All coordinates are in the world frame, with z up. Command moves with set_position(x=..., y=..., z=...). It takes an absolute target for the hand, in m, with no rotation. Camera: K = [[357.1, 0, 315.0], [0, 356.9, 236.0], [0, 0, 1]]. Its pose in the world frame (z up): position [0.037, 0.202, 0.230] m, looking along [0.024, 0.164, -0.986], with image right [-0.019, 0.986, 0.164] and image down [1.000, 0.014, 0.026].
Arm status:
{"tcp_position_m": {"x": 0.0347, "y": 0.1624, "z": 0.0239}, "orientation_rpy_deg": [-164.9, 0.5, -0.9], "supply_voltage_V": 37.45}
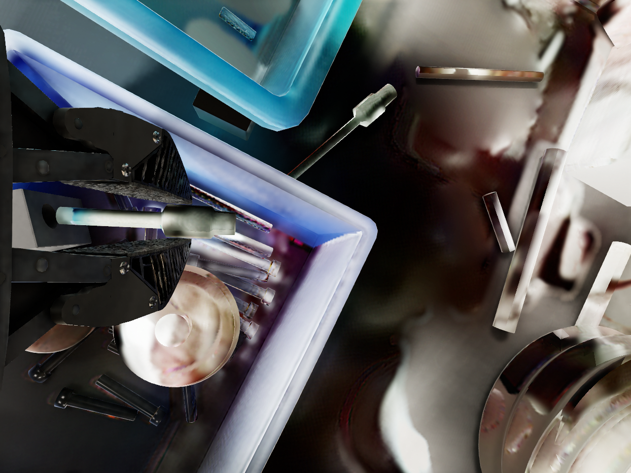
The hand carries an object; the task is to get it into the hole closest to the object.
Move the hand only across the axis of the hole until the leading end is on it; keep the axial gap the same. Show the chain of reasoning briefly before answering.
Now at {"x": 0.0347, "y": 0.1624, "z": 0.0239}
Move by {"x": -0.0010, "y": -0.0002, "z": -0.0022}
x: 0.0347 - 0.0010 = 0.0337
y: 0.1624 - 0.0002 = 0.1622
z: 0.0239 - 0.0022 = 0.0217
Answer: set_position(x=0.0337, y=0.1622, z=0.0217)
